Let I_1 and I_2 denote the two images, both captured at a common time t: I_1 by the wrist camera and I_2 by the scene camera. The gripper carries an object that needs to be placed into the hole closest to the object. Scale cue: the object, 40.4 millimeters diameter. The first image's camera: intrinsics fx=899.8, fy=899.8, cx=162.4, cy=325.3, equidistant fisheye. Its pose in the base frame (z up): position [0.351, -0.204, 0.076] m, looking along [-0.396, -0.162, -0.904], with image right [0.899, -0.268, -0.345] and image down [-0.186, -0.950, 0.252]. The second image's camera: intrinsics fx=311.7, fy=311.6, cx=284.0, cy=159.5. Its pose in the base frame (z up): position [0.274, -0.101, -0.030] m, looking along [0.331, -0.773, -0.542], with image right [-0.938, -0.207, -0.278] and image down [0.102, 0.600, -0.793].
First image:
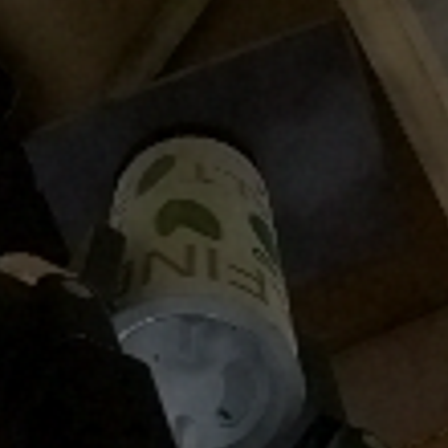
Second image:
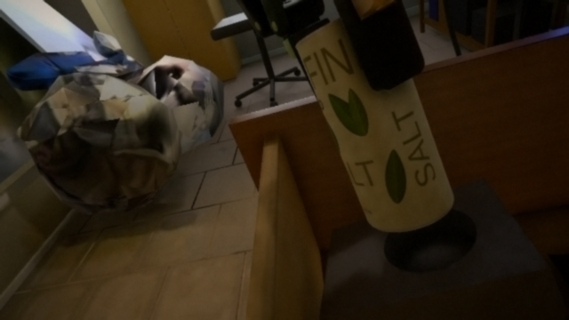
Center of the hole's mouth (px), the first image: (189, 201)
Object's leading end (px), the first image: (191, 207)
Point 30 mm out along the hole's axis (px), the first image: (194, 227)
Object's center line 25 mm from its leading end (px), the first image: (190, 245)
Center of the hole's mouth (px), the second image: (426, 237)
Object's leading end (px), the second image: (409, 210)
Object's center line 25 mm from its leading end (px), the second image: (391, 163)
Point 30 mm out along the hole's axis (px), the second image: (401, 190)
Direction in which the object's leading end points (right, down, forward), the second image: [0.41, 0.89, 0.19]
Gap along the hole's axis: 20.2 mm
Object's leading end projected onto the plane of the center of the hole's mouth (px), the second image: (426, 241)
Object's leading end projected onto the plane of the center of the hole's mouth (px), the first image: (188, 191)
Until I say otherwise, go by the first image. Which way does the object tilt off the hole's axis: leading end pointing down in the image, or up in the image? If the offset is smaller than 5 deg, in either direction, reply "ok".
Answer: Up
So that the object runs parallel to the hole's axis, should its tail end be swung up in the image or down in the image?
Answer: Up
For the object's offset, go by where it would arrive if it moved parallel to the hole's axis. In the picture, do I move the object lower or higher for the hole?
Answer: Move it lower in the picture.
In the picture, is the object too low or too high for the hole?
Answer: It's too high in the picture.
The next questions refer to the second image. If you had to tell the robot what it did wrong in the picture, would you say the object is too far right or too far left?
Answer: I'd say it's too far left.
